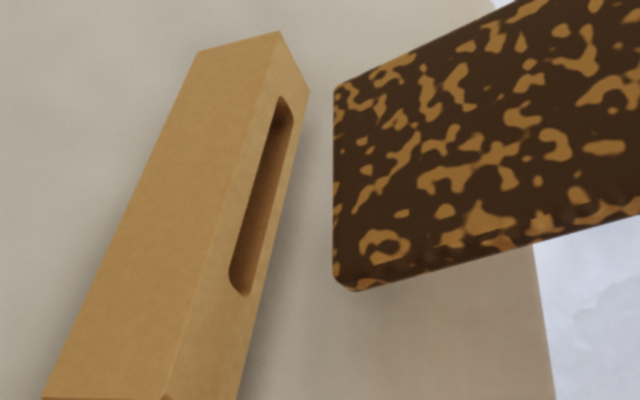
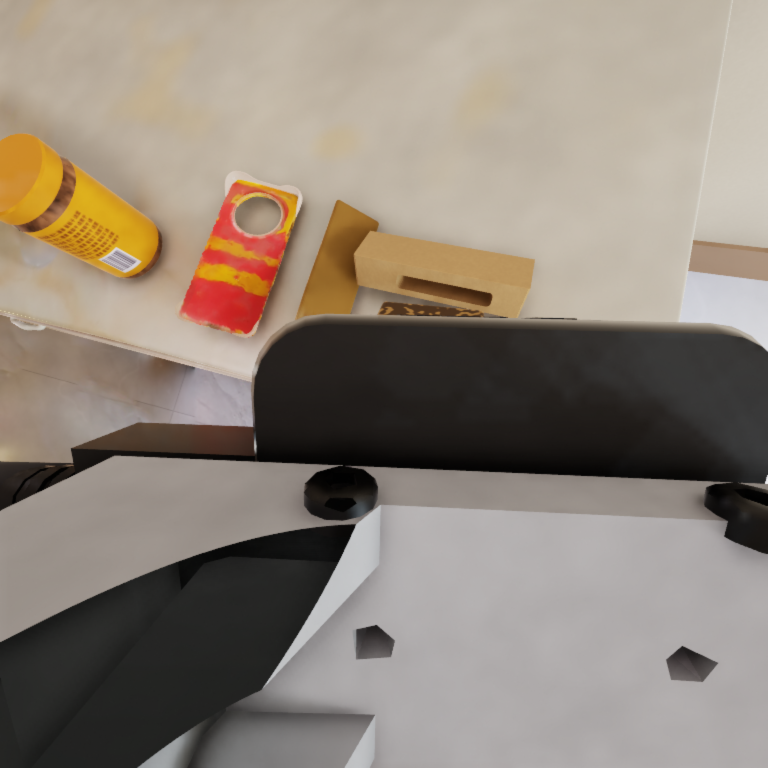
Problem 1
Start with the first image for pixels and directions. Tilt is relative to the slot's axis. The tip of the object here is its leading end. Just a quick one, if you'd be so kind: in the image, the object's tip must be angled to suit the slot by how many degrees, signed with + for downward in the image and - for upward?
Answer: -12.1°

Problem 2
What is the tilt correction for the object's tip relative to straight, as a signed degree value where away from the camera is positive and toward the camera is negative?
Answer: -3.9°

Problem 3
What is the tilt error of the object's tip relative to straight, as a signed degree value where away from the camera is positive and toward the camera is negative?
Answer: +3.9°

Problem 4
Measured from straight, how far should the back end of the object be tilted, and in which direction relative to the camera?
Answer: 3.9°, away from the camera

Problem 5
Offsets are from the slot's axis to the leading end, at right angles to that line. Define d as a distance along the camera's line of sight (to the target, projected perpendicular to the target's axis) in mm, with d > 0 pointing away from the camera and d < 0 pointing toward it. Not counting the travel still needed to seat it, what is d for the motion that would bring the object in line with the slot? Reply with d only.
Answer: 1.3

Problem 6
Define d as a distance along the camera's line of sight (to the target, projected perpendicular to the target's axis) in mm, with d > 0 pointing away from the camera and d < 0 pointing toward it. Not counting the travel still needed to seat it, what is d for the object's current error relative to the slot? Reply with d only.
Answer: -1.3

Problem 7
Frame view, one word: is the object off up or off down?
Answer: down

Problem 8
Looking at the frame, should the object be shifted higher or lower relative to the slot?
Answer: Higher

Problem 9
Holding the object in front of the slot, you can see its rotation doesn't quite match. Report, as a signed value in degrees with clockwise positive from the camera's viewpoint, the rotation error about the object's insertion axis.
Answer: -3.5 degrees

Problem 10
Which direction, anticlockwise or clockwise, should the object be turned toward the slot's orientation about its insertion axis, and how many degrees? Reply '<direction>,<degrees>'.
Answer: clockwise,3.5
